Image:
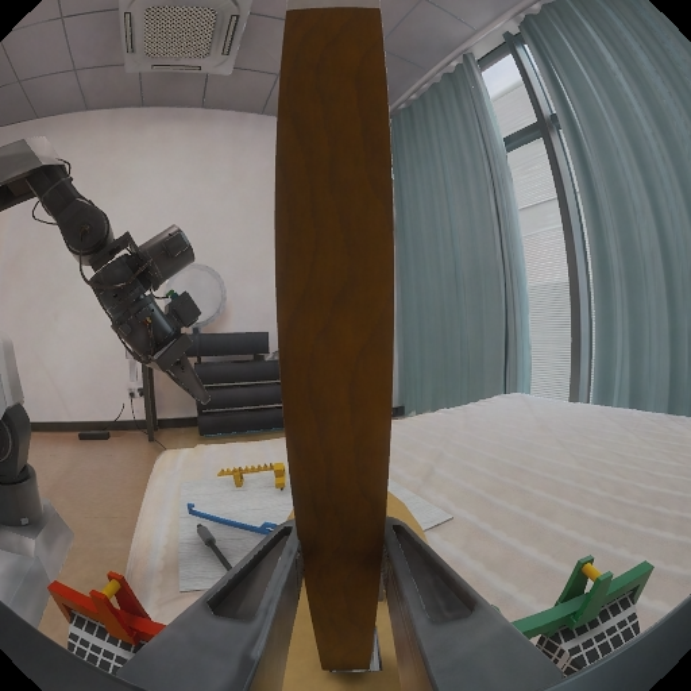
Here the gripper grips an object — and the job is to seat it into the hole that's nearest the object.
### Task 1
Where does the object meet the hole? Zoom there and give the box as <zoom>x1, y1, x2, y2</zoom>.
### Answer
<zoom>250, 501, 440, 691</zoom>
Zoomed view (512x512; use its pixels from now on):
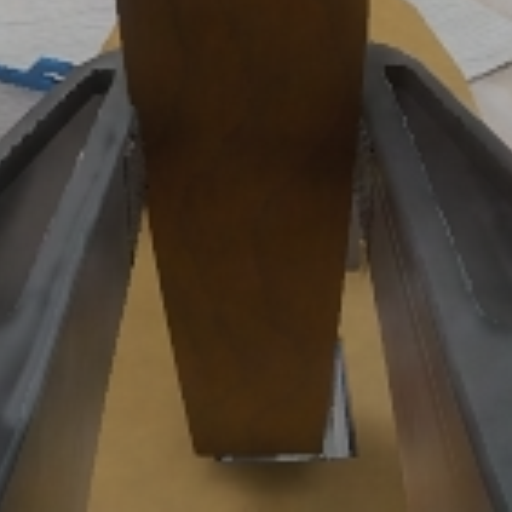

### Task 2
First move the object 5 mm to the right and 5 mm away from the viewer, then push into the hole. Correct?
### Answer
Not yet. Tilt the object's upper end 10° away from the viewer, pivoting on its lower end. Then make that move, and guide it straight in.

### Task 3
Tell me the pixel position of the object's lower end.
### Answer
[258, 410]

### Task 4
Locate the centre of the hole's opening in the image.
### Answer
[283, 397]

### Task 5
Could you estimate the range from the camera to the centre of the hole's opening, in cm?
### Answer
18.6 cm

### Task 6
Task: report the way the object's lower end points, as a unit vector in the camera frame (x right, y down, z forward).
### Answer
[0.01, 0.98, 0.21]

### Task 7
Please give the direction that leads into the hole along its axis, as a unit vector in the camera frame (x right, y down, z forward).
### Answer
[0.03, 1.00, 0.03]

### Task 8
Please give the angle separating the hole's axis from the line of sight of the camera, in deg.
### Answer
34

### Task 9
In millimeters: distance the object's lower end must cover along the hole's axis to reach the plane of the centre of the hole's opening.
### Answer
3 mm

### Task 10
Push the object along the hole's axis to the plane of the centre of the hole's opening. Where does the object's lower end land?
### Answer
[258, 418]
